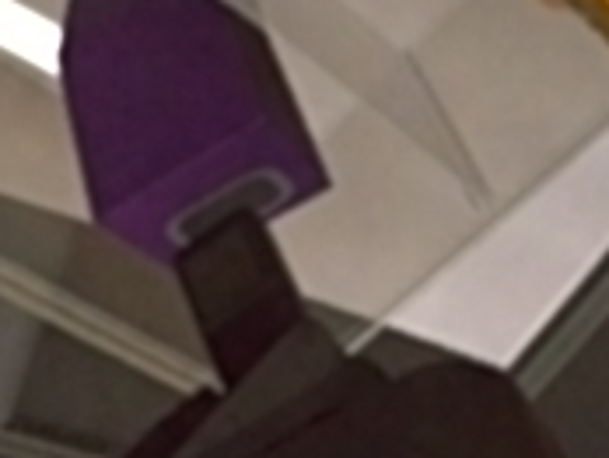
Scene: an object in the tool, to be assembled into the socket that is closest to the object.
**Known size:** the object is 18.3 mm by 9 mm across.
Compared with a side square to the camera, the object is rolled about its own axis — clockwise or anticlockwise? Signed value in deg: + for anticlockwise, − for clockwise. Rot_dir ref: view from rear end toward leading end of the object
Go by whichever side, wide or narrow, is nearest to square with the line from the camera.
20

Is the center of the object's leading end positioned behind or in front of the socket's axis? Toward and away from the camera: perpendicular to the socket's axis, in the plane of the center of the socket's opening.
In front

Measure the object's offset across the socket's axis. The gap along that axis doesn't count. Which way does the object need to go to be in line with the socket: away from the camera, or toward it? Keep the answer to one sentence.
It needs to go away from the camera.

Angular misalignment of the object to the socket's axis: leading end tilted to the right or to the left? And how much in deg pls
Left, 5°

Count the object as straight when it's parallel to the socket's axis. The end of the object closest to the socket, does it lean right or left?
It leans left.

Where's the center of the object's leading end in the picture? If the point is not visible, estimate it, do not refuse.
(215, 236)

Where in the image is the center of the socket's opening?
(229, 210)

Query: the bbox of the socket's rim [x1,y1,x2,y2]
[177, 176, 281, 242]

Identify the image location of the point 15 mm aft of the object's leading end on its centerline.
(245, 304)

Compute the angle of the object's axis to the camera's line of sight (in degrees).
57°

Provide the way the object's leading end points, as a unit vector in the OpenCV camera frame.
[-0.35, -0.84, 0.41]

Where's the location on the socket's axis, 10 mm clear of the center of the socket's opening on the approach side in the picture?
(244, 254)

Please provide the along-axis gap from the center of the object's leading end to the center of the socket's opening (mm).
5.8 mm

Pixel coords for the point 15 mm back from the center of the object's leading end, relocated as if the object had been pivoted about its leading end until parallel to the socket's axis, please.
(238, 307)

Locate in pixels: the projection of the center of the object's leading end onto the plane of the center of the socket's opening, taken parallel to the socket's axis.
(207, 210)
